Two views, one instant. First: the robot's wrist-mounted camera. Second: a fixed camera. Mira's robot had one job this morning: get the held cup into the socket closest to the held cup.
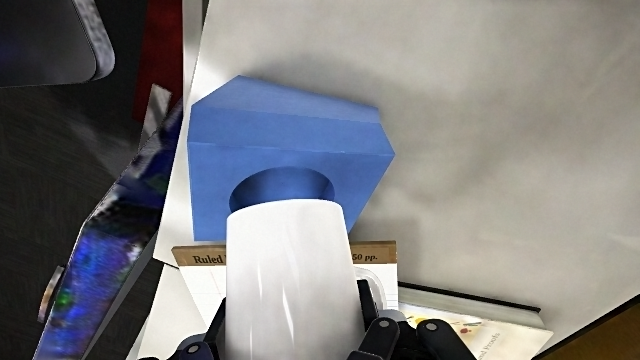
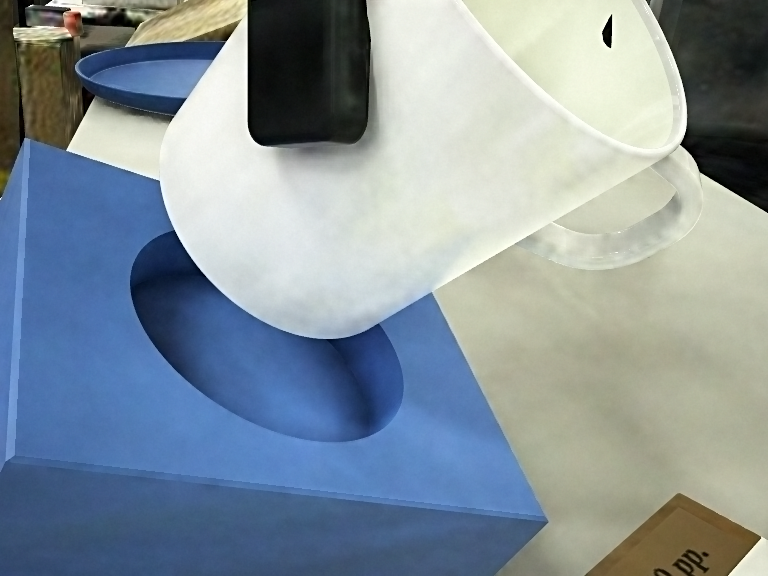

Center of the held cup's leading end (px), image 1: (285, 214)
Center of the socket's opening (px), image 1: (283, 202)
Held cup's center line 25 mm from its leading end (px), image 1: (289, 258)
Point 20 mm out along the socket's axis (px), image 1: (287, 227)
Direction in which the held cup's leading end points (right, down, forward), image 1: [-0.13, -0.94, 0.32]
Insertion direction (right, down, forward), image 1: [-0.19, -0.75, 0.63]
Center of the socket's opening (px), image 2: (276, 324)
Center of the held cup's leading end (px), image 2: (290, 211)
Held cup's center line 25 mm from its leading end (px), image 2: (355, 151)
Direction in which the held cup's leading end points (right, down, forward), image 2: [-0.62, 0.44, 0.65]
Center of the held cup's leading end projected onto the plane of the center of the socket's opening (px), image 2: (250, 277)
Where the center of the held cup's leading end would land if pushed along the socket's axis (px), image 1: (281, 187)
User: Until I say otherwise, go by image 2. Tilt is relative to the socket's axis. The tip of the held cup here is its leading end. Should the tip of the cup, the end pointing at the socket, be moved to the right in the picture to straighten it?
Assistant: Yes
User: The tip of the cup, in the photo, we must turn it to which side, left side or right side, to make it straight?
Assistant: right
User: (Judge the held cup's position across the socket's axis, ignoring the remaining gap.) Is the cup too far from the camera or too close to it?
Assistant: Too far from the camera, by 11.5 mm.
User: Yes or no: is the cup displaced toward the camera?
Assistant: No
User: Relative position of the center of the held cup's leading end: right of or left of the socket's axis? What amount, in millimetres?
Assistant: 11.0 mm left
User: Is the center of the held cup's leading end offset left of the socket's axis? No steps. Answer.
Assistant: Yes
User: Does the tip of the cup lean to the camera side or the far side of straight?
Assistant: It leans to the far side, by 17°.
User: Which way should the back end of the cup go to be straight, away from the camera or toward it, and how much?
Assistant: Away from the camera, 17 degrees.
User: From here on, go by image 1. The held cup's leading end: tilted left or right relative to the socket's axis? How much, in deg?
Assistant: 3° right
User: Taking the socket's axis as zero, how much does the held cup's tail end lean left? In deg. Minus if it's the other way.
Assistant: 3
